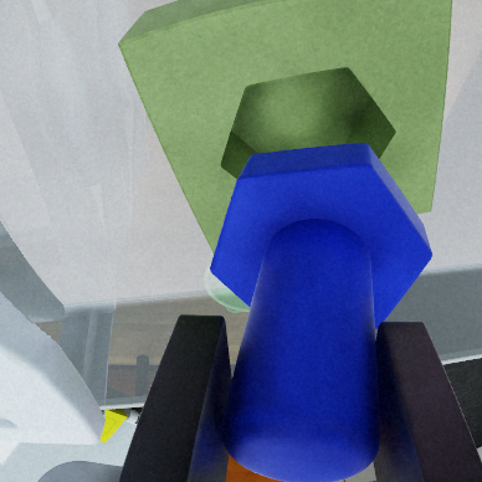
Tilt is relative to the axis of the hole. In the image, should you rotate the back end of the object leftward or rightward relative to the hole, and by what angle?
Rightward, 10°
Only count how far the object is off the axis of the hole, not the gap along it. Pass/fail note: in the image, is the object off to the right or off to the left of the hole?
Off to the left
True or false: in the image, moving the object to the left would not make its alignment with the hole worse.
False
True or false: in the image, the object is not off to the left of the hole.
False
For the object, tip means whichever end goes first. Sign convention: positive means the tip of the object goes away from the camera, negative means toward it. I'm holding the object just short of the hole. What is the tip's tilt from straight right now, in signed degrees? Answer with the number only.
16
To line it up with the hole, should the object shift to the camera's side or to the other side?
the camera's side
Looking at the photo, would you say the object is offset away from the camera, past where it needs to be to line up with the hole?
Yes
